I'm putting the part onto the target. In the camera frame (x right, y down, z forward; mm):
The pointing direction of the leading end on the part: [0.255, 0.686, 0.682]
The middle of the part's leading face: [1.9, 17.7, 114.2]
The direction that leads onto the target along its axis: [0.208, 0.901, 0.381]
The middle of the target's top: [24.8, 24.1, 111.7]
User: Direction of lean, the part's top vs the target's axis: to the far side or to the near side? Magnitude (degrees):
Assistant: 21° to the near side
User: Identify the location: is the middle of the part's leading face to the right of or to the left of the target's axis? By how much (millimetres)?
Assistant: 21.4 mm left
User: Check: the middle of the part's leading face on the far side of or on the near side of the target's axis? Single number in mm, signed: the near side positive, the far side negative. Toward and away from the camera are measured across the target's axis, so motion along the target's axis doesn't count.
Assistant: -4.8
